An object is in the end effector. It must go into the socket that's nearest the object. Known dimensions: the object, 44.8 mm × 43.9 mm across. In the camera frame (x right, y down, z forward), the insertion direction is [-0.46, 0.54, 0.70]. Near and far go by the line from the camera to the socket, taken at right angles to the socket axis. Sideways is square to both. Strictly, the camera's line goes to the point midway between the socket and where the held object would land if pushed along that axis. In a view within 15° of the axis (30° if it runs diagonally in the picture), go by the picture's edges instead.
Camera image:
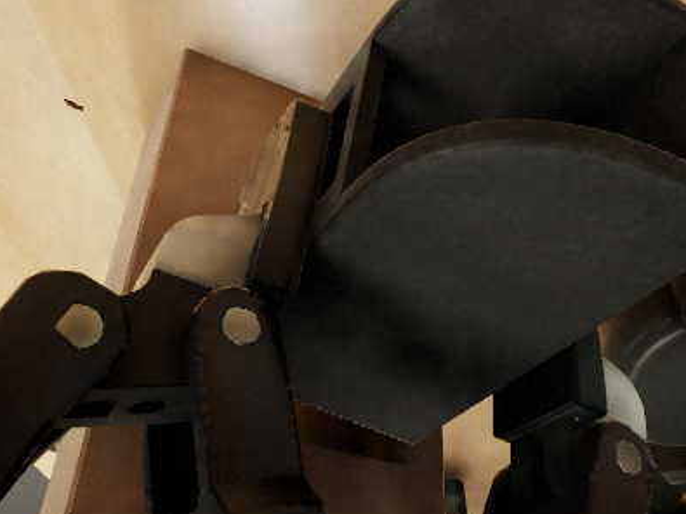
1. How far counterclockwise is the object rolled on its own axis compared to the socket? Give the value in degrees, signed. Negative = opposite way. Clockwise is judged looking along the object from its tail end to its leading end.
-7
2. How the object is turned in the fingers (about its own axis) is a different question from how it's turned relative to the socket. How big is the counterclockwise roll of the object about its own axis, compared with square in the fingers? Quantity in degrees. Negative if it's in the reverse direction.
-4
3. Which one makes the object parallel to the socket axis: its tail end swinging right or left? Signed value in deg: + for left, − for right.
1
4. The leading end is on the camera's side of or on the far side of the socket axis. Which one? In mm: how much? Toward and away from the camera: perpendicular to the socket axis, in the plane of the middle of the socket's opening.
Far side, 2.0 mm
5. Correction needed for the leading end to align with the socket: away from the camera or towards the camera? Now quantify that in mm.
Towards, 2.0 mm
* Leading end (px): (332, 312)
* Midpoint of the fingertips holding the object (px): (419, 185)
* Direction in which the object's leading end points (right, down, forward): [-0.48, 0.53, 0.70]
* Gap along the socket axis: 8.3 mm
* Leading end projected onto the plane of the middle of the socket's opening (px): (315, 330)
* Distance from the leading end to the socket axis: 2.0 mm
